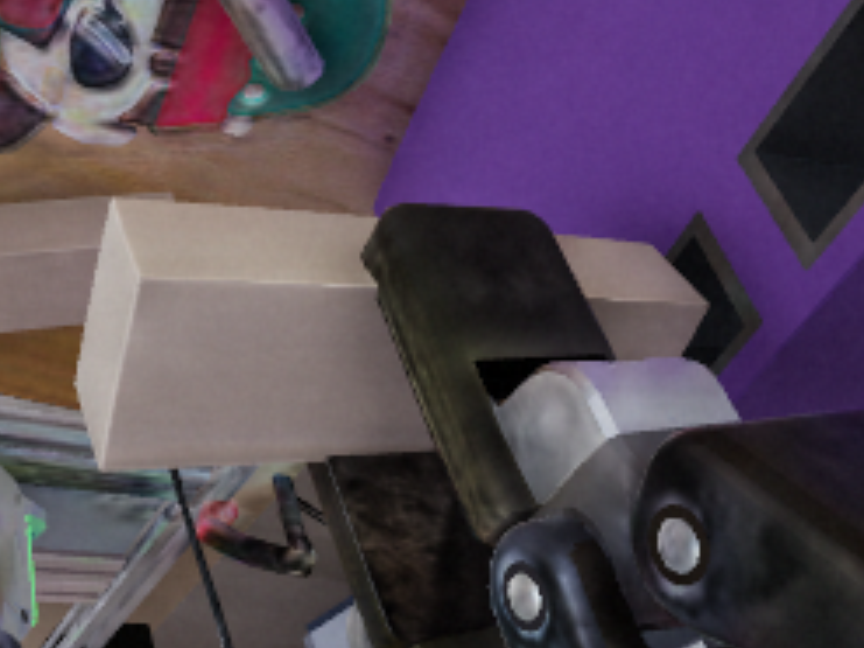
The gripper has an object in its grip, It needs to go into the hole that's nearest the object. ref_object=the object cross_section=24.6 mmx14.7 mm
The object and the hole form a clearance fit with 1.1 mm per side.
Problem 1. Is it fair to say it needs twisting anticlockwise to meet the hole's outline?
No

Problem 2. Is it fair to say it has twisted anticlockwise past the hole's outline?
Yes

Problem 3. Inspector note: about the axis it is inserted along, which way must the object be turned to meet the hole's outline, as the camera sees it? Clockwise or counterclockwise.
clockwise

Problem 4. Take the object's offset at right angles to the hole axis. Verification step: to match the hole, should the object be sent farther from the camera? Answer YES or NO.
YES

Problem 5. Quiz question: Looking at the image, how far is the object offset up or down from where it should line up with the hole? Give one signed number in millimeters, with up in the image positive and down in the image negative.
-0.8 mm

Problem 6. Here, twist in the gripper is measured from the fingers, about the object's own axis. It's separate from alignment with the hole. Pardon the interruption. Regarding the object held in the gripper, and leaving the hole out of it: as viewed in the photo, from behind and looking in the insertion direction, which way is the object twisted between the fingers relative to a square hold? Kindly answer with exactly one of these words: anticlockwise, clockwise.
anticlockwise

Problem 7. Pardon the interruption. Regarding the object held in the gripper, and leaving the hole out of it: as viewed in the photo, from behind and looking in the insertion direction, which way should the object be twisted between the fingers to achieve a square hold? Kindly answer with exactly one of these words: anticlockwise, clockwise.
clockwise

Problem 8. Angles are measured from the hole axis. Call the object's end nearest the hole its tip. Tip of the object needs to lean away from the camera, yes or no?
No

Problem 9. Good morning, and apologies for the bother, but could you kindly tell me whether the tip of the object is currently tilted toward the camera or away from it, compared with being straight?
Away

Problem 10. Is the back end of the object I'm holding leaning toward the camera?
Yes.
